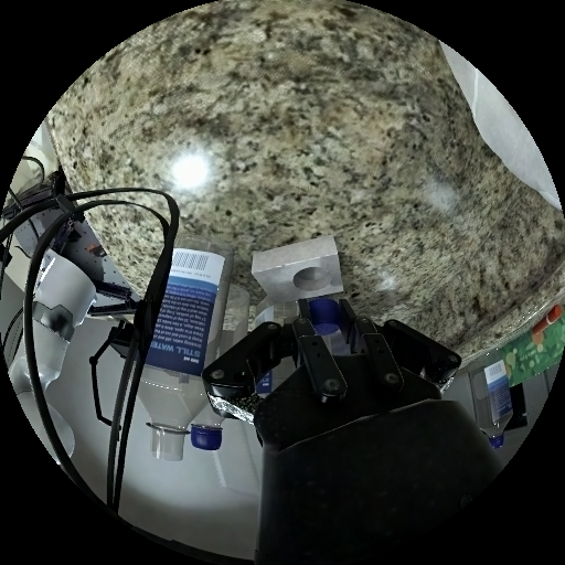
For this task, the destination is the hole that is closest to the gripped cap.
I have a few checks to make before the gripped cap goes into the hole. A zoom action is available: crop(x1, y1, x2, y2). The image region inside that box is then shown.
crop(260, 250, 380, 370)
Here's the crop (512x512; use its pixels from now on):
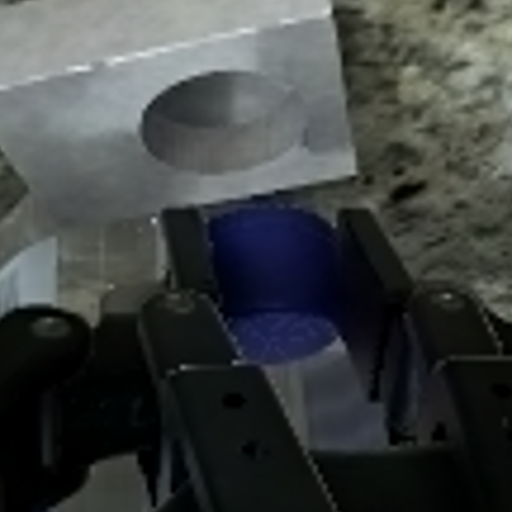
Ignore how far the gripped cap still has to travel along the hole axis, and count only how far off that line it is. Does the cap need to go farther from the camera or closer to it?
Closer to the camera, by 3.8 mm.
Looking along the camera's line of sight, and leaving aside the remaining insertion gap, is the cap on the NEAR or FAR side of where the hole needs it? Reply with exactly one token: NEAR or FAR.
FAR
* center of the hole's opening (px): (223, 126)
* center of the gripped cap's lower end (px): (261, 241)
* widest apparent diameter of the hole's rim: 168 px
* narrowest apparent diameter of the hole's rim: 102 px
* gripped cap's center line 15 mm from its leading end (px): (267, 308)
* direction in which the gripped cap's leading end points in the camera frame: [0.03, -0.80, 0.61]
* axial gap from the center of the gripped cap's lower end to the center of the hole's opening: 27.0 mm
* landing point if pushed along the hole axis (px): (247, 133)
